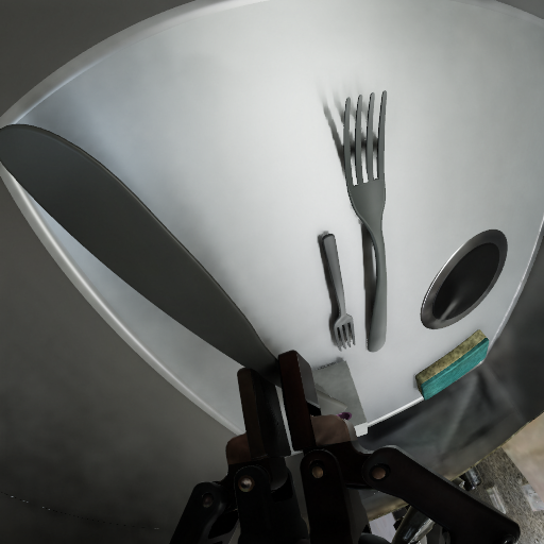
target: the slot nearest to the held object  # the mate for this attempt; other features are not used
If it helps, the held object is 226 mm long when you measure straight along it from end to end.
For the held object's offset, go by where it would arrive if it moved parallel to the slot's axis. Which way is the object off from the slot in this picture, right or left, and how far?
Right, 3.1 mm

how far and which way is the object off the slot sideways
3.1 mm right

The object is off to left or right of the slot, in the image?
Right

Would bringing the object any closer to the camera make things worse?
No

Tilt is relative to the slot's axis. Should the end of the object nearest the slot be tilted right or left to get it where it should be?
left

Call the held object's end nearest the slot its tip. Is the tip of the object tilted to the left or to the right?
The tip is tilted to the right.

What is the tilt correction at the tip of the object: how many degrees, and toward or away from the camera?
6° toward the camera

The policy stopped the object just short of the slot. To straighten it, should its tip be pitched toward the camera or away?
Its tip should be pitched toward the camera.
